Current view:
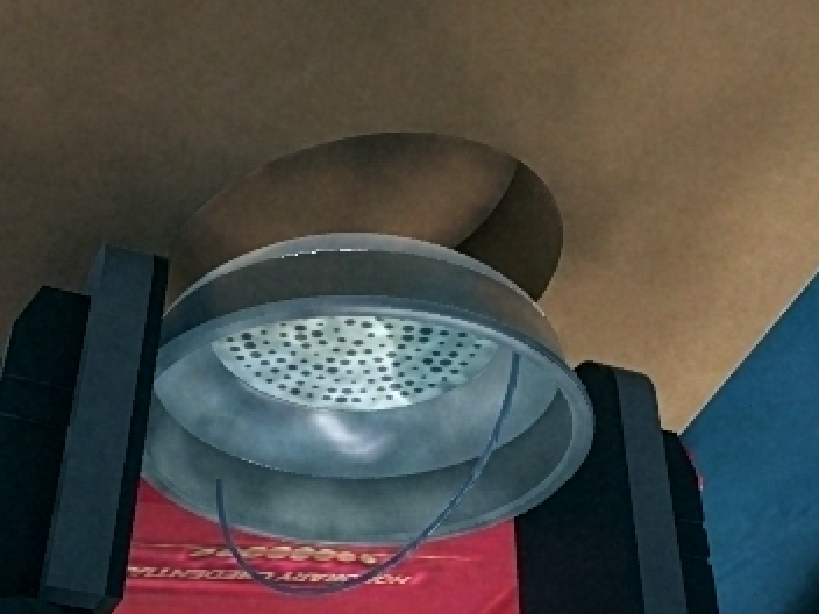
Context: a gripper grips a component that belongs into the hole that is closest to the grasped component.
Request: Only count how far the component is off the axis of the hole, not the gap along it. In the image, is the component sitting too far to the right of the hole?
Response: No
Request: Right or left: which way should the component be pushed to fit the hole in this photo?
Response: It should be pushed to the right.
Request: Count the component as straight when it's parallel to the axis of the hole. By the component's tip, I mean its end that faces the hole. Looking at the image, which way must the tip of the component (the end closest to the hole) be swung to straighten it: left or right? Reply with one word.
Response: left
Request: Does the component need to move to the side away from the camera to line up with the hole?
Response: Yes
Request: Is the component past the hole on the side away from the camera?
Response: No
